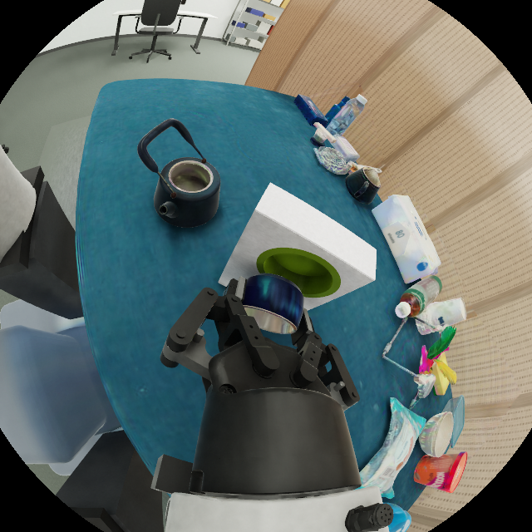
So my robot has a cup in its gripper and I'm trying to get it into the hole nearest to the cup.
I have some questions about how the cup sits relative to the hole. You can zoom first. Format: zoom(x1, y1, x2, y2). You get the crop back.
zoom(190, 210, 380, 400)
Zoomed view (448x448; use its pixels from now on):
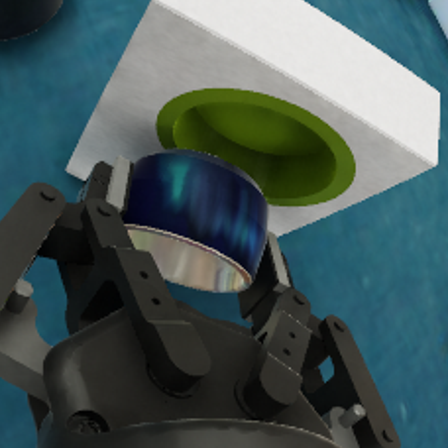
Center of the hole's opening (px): (253, 156)
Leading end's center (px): (203, 181)
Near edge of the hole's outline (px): (271, 109)
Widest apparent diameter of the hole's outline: 169 px
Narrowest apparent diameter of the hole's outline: 87 px
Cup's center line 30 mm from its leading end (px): (180, 247)
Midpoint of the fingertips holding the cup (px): (186, 215)
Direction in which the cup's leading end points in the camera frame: [0.32, -0.81, 0.50]
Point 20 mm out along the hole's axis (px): (239, 201)
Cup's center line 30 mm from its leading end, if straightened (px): (179, 247)
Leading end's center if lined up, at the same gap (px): (248, 171)
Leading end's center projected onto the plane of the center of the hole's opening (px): (208, 167)

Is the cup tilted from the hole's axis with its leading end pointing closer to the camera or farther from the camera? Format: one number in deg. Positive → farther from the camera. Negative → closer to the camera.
-0.2

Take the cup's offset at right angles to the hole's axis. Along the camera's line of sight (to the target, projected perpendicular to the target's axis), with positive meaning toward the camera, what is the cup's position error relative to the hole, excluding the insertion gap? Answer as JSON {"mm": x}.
{"mm": -20.3}

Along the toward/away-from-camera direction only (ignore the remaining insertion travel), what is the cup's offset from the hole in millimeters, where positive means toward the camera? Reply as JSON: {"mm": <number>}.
{"mm": -20.3}
